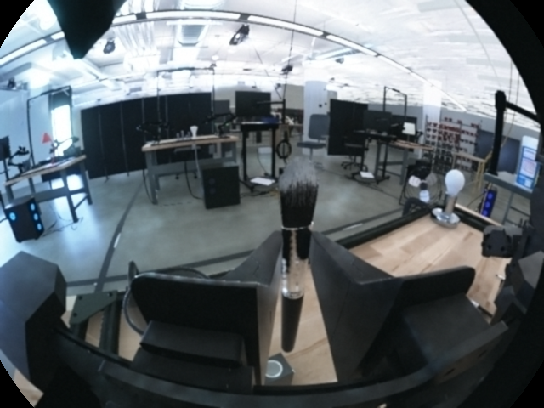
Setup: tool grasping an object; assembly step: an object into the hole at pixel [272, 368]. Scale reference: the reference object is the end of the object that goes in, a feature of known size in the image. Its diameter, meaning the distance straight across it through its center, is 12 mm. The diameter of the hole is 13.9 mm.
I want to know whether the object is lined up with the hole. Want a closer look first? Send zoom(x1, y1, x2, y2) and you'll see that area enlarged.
zoom(230, 308, 330, 408)
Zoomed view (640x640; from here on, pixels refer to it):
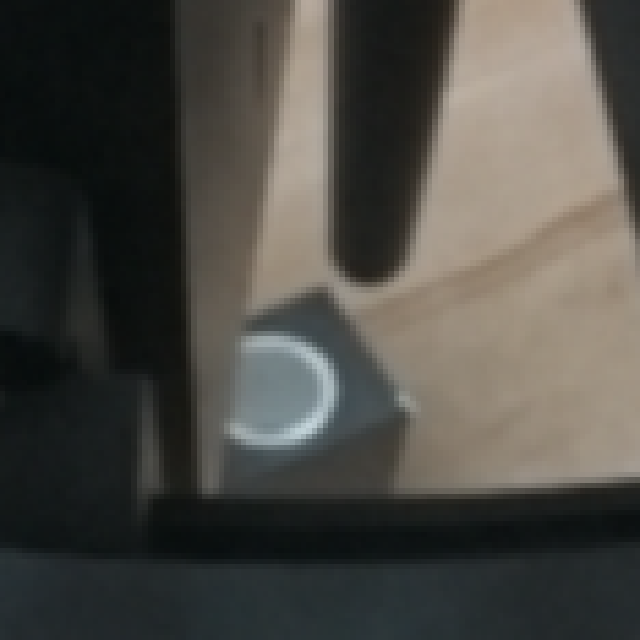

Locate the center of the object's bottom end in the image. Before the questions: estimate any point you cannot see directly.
(367, 266)

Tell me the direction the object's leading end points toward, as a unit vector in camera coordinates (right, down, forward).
[0.00, 0.92, 0.39]

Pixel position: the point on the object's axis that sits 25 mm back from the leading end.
(378, 169)

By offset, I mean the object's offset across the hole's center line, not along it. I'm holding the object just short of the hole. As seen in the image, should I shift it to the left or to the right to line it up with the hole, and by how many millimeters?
To the left, 11.1 mm

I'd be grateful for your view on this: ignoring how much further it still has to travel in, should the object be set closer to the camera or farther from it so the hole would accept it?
closer

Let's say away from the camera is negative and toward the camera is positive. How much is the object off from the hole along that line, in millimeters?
-13.7 mm

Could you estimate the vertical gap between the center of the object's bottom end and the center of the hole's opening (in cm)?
1.29

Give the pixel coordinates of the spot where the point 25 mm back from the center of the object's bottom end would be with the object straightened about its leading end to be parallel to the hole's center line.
(381, 167)

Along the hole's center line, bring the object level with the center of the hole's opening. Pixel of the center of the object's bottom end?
(361, 309)

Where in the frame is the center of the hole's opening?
(268, 389)
